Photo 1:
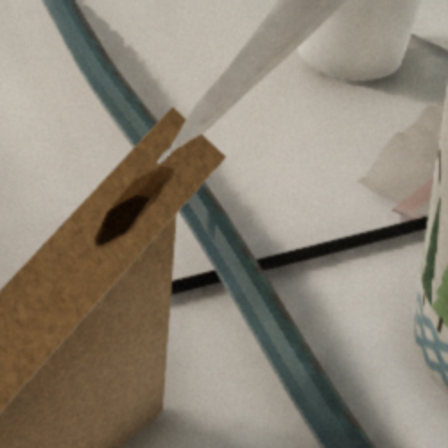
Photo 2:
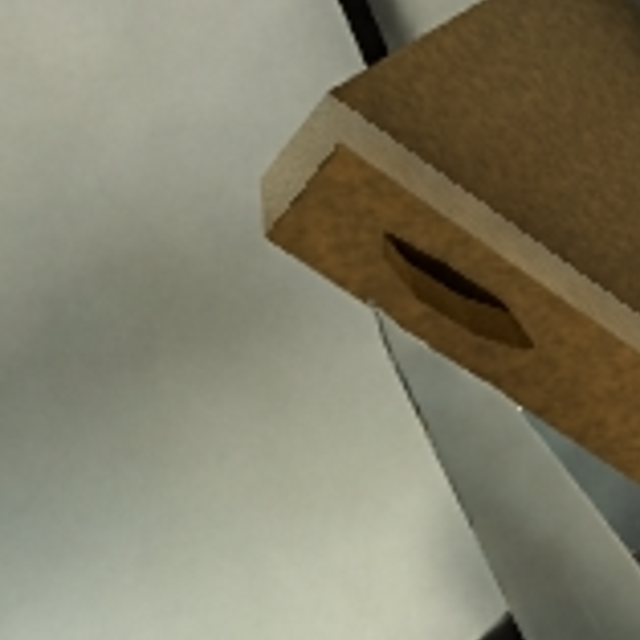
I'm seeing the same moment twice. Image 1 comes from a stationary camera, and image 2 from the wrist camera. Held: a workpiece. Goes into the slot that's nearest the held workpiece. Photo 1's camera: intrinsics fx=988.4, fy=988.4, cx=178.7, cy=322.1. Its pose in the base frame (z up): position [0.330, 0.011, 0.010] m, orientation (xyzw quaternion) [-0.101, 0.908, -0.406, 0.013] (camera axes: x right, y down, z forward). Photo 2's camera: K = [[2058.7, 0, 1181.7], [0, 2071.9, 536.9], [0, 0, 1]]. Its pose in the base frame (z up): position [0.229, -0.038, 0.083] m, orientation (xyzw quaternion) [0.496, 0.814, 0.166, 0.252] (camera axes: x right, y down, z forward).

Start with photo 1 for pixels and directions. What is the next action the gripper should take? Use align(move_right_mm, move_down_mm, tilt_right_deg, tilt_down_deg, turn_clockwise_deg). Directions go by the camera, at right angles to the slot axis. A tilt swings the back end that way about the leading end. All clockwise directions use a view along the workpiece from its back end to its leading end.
align(-1.7, 3.4, 3, -5, 0)

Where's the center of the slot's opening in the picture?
[133, 203]

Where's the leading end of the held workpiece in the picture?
[197, 120]

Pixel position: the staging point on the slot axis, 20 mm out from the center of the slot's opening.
[174, 156]

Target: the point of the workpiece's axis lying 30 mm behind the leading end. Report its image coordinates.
[282, 28]

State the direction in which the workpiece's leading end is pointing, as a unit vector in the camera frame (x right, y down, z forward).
[-0.26, 0.10, 0.96]

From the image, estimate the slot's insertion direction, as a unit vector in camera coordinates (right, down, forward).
[-0.31, 0.19, 0.93]

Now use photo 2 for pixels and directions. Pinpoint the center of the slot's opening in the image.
[455, 297]

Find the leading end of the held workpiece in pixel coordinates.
[440, 357]

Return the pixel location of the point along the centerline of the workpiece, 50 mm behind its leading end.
[581, 609]

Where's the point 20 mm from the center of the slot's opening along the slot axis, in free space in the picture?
[477, 357]

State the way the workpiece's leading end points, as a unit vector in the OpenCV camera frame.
[-0.47, -0.41, 0.78]

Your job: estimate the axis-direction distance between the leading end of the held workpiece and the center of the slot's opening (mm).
24.6 mm

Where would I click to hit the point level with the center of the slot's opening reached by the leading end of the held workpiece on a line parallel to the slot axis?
[417, 282]

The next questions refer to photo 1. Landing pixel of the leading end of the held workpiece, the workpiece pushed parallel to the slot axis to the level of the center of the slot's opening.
[143, 182]

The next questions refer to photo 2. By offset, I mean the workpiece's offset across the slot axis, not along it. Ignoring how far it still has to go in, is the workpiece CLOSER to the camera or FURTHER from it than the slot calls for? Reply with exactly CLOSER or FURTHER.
CLOSER
